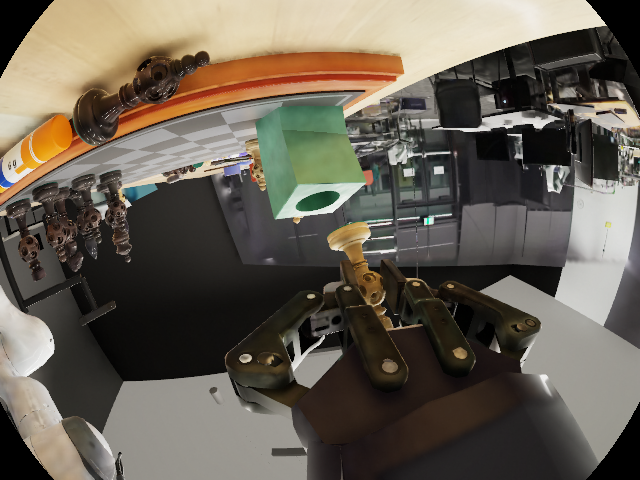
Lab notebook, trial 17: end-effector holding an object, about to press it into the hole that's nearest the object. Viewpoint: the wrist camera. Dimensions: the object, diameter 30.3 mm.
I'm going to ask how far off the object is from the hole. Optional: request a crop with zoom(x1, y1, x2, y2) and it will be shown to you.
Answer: zoom(240, 140, 430, 330)
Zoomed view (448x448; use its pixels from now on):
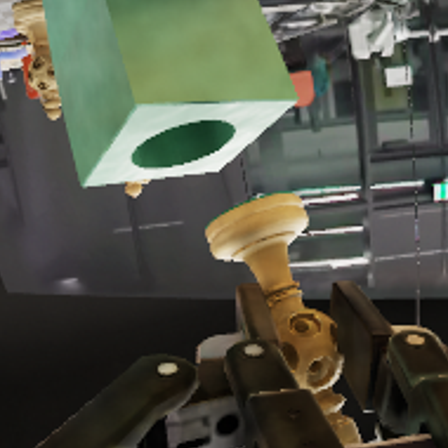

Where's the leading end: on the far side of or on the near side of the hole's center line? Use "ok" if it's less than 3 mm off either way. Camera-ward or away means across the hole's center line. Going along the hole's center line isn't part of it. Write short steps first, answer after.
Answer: Leading end at (252, 211), hole at (183, 146)
Gap along the axis ≈ 26.9 mm
Pushed straight in, it lands at (225, 131)
Its miss has a component of 1.1 px to the near side
Scale that way ≈ 1.14 px/mm
Offset = 1.1 / 1.14 = 1.0 mm
Answer: ok

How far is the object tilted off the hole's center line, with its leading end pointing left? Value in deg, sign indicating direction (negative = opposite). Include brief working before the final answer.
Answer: Leading end at (252, 211)
50 mm back along its center line: (308, 372)
If it were straight, that would be at (303, 374)
The difference has a component of 5.0 px right
At about 3.5 px/mm, that's 5.0 / 3.5 = 1.4 mm
Its tail end leans asin(1.4 / 50) = 2° that way, so its leading end points left
Answer: 2

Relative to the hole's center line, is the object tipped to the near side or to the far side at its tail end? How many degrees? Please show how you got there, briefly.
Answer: If it were straight, the object would be seen about 77° from end-on
It's seen about 75° from end-on
Its tail end leans 77 - 75 = 2° to the near side, so its leading end points to the far side
Answer: 2 degrees to the near side

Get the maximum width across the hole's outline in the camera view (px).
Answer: 109

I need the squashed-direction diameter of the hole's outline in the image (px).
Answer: 39

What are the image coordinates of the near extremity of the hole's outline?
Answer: (174, 126)

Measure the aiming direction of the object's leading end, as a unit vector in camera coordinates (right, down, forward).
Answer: [-0.30, -0.92, 0.26]

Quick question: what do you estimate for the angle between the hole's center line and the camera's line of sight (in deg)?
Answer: 69
